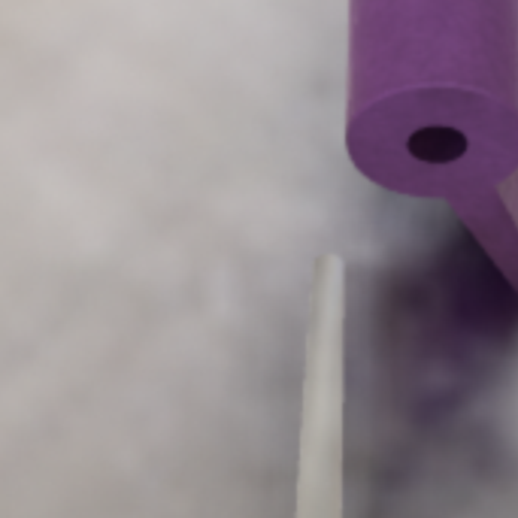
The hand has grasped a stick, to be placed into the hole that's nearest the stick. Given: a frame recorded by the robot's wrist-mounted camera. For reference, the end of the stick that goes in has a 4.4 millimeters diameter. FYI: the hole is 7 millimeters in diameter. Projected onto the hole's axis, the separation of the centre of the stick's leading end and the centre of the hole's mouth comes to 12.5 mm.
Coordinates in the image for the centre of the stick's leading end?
(328, 259)
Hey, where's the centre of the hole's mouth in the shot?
(437, 144)
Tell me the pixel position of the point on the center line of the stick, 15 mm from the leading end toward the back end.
(324, 365)
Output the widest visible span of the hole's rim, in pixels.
61
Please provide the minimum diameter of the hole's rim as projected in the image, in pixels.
37
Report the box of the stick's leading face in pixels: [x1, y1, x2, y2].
[312, 249, 343, 269]
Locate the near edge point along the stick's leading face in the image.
(328, 249)
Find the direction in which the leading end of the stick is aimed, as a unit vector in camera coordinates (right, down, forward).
[-0.03, -0.75, 0.66]
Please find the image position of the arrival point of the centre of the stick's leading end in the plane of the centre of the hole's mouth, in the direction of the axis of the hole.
(331, 172)
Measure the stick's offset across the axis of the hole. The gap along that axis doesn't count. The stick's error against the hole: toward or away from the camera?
Away
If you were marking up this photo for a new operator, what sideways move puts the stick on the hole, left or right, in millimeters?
Right, 12.3 mm
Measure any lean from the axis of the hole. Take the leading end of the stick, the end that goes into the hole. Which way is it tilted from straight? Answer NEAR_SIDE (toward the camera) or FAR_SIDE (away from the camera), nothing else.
FAR_SIDE
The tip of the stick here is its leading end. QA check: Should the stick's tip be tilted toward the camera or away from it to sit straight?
The tip should be tilted 5° toward the camera.
